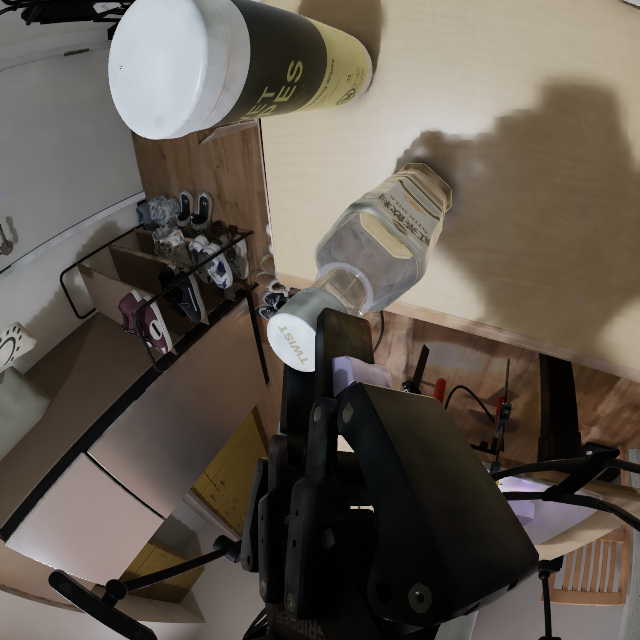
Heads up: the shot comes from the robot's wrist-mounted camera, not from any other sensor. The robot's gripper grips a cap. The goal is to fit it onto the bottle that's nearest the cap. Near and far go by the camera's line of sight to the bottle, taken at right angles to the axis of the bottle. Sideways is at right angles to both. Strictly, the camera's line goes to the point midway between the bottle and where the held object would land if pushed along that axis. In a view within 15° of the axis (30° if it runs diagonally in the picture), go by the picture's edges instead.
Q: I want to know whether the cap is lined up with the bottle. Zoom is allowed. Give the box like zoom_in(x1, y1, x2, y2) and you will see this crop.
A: zoom_in(260, 260, 370, 370)
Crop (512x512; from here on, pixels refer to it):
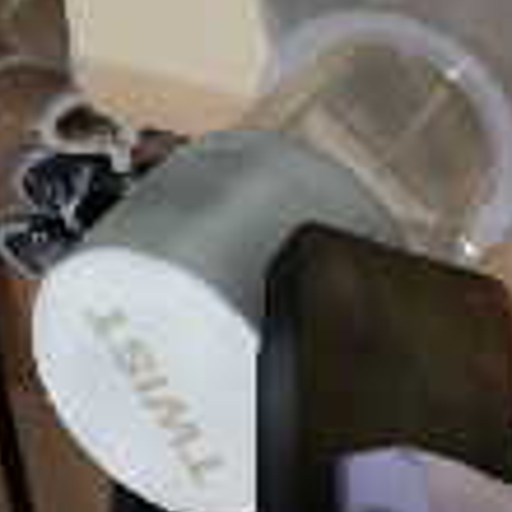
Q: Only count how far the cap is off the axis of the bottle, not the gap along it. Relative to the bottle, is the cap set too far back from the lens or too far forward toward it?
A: Too far back from the lens, 2 mm.
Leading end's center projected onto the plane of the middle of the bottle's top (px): (295, 256)
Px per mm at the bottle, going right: 10.1
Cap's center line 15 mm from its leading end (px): (198, 356)
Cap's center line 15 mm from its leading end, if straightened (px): (208, 367)
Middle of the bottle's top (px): (304, 248)
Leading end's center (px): (281, 273)
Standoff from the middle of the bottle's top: 3 mm
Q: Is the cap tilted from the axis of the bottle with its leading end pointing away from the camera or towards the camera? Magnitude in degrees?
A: Away, 1 degree
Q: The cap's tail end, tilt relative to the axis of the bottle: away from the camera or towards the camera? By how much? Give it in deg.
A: Towards, 1 degree
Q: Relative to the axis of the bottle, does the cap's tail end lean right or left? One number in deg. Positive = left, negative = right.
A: 5
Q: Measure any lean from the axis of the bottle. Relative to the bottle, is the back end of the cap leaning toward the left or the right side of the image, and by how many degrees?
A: Toward the left side, 5 degrees
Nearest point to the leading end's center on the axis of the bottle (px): (291, 266)
